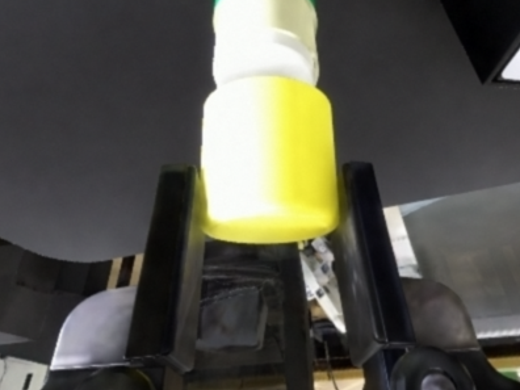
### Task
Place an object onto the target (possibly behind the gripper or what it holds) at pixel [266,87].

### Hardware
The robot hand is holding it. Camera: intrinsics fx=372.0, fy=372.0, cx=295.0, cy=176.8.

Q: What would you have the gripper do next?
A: Swing the object's back end 14 degrees toward the viewer, pivoting on its leading end. Shift the object 3 mm toward the viewer. Then guide it straight on.
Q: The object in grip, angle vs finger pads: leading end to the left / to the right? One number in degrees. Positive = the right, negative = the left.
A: 0
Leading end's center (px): (268, 113)
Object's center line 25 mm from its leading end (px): (269, 212)
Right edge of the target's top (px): (316, 87)
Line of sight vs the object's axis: 59 degrees
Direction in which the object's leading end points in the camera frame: [-0.04, -0.93, 0.36]
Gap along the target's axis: 6 mm
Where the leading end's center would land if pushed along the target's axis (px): (268, 95)
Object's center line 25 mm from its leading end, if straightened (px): (269, 201)
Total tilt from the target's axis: 14 degrees
